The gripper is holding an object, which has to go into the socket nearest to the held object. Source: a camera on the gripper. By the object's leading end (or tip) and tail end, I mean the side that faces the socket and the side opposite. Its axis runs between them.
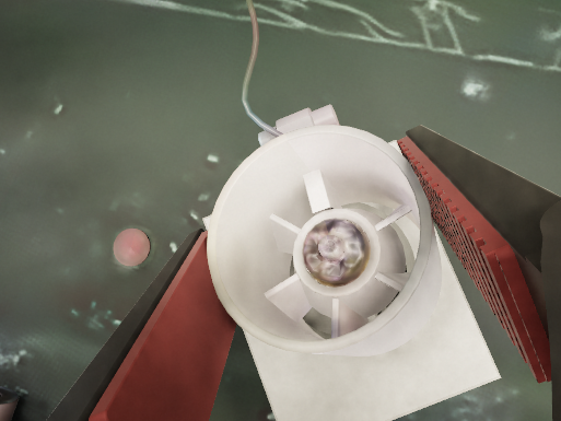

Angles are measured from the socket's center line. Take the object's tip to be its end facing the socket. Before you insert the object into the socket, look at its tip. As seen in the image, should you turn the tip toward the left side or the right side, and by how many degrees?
The left side, 14 degrees
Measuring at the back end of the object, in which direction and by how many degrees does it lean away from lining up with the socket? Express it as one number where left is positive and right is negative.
+14°
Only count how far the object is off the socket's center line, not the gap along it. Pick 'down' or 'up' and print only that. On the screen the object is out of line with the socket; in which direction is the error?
up
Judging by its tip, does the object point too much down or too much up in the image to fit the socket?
down
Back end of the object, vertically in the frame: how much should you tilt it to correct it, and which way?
12°, down
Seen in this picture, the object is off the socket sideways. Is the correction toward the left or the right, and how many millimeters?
Toward the left, 5.5 mm
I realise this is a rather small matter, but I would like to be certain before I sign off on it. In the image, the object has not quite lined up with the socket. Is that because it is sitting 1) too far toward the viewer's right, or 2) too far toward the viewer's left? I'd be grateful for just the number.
1
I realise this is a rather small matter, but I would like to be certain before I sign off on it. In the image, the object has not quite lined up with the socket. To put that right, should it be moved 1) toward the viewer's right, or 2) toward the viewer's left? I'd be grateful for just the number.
2
